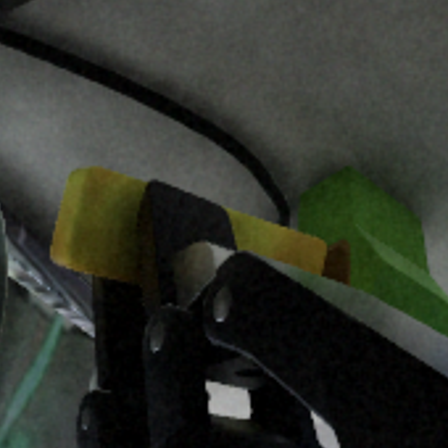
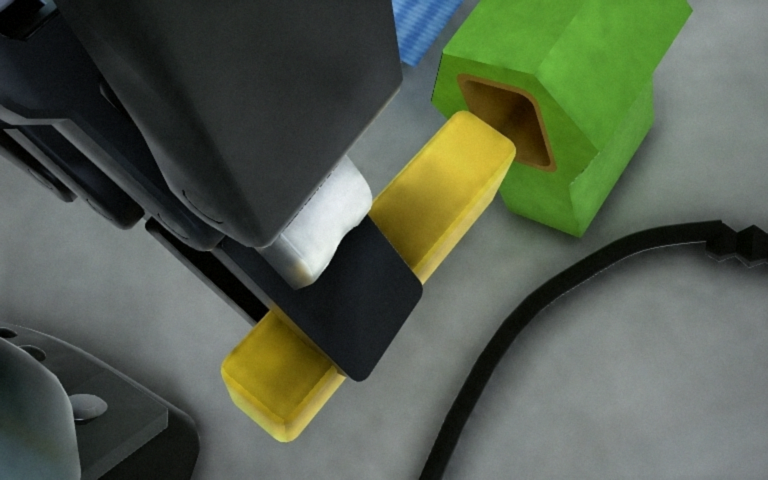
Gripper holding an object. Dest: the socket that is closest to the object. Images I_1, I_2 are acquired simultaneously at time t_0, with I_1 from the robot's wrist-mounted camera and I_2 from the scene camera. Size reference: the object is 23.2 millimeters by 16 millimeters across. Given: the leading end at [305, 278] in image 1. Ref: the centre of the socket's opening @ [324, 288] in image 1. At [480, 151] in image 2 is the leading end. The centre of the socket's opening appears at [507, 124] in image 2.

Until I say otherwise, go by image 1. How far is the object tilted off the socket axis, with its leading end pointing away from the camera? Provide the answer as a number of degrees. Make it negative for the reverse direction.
6

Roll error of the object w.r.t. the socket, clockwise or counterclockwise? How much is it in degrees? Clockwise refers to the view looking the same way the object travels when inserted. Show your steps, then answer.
Across its leading end, its midline runs from [297, 315] to [313, 240]
Matched to the socket, that would run from [310, 314] to [301, 243]
So it's rolled about 27° clockwise
Answer: 27° clockwise

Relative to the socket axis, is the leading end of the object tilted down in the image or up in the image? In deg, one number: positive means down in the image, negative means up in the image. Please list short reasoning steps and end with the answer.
Leading end at [305, 278]
50 mm back along its center line: [158, 239]
If it were straight, that would be at [164, 201]
The difference has a component of 35.5 px down in the image
At about 4.1 px/mm, that's 35.5 / 4.1 = 8.7 mm
Its tail end leans asin(8.7 / 50) = 10° that way, so its leading end points up in the image
Answer: -10

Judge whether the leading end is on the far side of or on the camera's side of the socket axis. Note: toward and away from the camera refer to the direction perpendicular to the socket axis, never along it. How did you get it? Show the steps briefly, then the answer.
Image 1: leading end at [305, 278], socket at [324, 288]
Image 2: leading end at [480, 151], socket at [507, 124]
Let g be the gap along the axis, d the offset away from image 1's camera, and s the offset downward in image 1
s ≈ -0.1 mm
In image 1 it looks 6.1 mm out along the axis: 0.76 g + 0.64 d = 6.1
In image 2 it looks -1.5 mm across the axis (right is positive): 0.99 d + 0.11 s = -1.5
Solving: g = 9.3 mm, d = -1.5 mm
Answer: camera's side
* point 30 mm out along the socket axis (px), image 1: [249, 248]
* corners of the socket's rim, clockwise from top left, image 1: [303, 263], [346, 242], [347, 317], [301, 335]
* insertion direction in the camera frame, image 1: [0.76, 0.41, 0.51]
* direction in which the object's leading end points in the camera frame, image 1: [0.78, 0.23, 0.59]
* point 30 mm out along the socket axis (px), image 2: [435, 227]
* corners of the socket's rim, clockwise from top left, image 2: [459, 77], [531, 95], [552, 169], [488, 148]
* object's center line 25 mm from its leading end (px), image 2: [414, 226]
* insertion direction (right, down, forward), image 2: [0.57, -0.79, 0.24]
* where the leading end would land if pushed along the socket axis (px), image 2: [502, 121]
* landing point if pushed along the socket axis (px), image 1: [327, 289]
